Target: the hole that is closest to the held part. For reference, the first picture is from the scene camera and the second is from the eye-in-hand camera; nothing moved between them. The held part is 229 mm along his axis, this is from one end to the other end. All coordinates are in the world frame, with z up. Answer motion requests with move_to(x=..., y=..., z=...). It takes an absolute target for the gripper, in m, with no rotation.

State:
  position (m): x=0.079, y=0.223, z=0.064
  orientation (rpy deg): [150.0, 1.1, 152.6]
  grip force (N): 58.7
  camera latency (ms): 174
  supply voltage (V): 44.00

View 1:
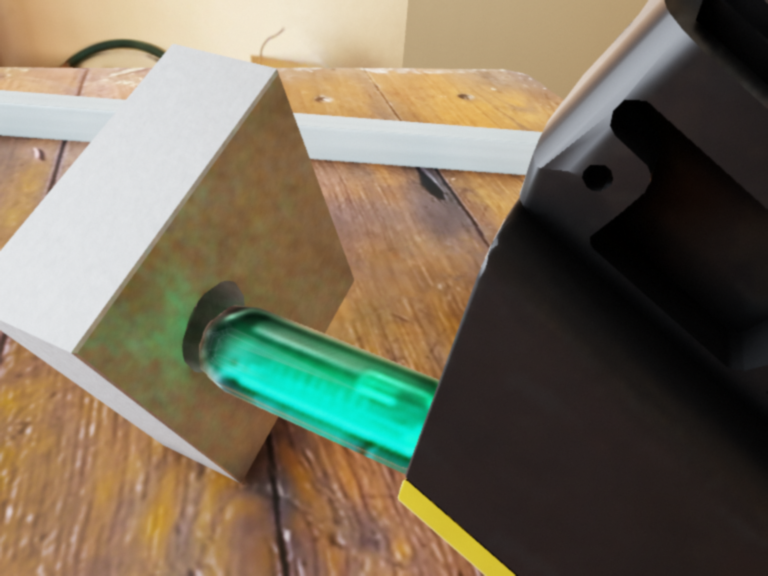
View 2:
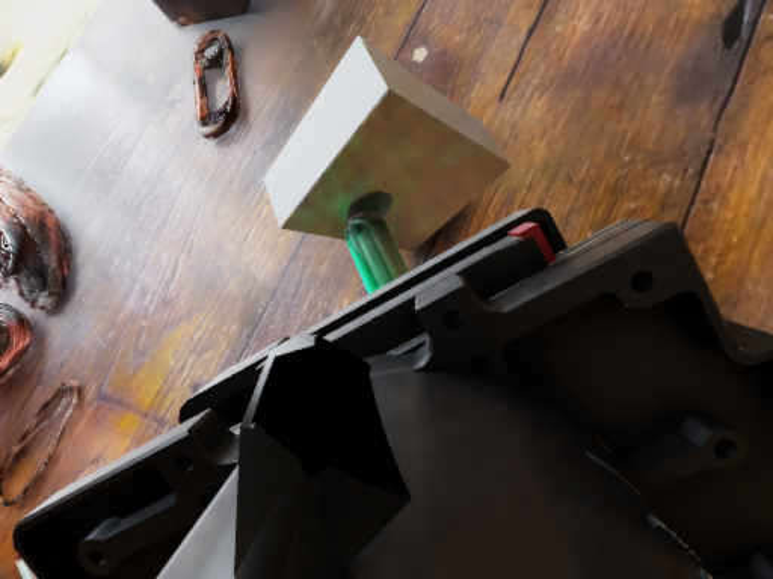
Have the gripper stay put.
move_to(x=0.079, y=0.223, z=0.064)
